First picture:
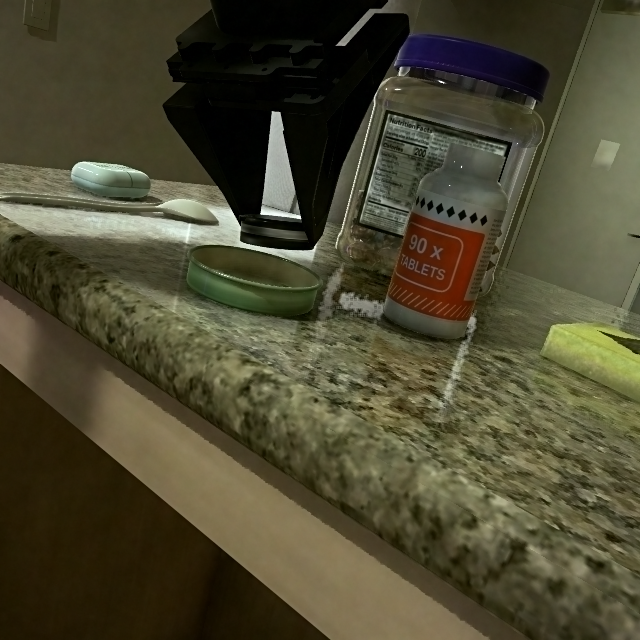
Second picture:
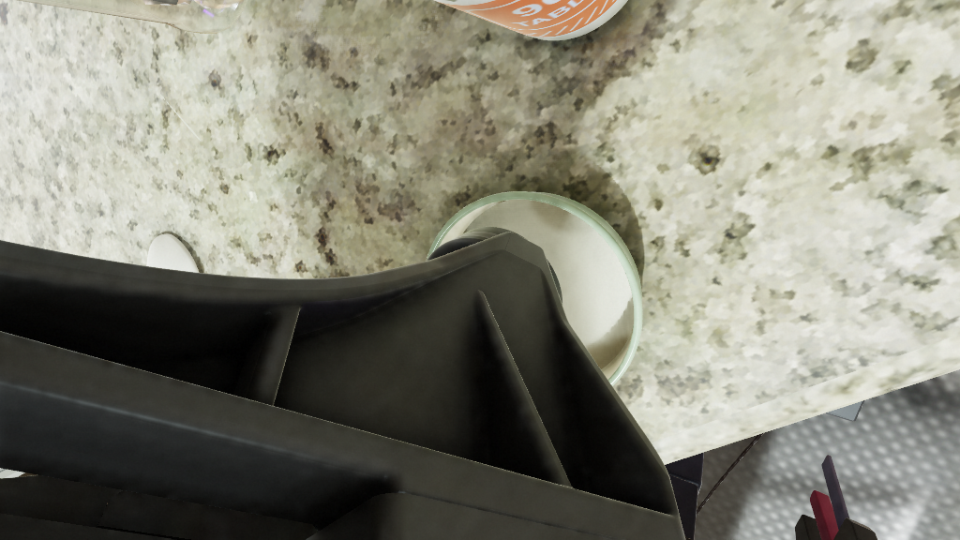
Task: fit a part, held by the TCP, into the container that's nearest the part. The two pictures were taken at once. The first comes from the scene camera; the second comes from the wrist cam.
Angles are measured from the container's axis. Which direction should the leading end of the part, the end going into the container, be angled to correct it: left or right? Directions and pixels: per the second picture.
left
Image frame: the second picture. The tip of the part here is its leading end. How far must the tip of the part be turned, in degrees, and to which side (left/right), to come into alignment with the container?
6.7 degrees, left
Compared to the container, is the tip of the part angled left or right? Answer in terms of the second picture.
Right.
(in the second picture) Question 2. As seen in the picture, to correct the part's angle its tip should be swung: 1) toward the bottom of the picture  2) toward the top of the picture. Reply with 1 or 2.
1
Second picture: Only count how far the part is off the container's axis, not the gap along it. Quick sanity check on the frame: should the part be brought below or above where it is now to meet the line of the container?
Below
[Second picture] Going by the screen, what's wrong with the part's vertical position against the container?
It's high
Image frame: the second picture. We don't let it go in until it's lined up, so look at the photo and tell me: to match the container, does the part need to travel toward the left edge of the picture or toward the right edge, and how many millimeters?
Toward the right edge, 2.6 mm
